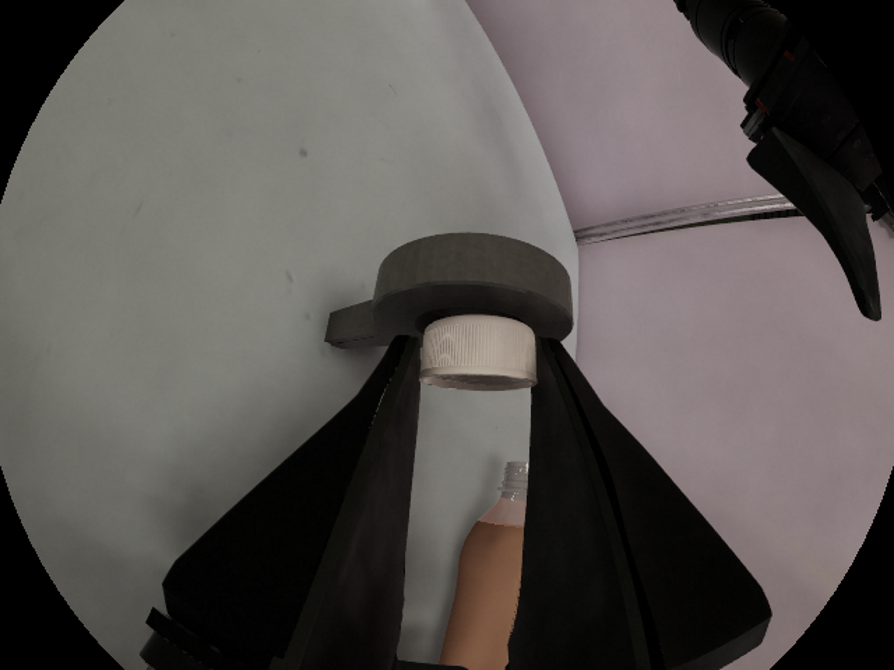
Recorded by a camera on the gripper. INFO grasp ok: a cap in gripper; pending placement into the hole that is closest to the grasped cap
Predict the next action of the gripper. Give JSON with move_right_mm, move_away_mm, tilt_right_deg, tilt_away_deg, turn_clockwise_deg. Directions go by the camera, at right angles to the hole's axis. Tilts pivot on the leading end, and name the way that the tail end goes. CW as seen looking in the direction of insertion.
{"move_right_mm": -2.3, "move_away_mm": 4.6, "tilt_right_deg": -2, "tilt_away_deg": -2, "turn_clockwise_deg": 0}
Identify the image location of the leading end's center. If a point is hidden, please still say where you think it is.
(479, 331)
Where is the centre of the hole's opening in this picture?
(471, 330)
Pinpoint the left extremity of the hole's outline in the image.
(414, 326)
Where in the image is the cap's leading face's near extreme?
(481, 312)
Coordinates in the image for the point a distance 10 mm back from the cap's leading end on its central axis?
(478, 368)
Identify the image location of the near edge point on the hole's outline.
(471, 307)
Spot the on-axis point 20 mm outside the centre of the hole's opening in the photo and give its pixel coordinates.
(466, 401)
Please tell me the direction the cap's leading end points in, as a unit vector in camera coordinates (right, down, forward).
[0.06, -0.96, 0.28]
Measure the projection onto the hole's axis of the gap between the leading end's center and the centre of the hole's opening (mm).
1.9 mm
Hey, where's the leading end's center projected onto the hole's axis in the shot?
(470, 336)
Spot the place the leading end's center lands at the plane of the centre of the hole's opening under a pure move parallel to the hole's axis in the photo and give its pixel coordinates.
(479, 325)
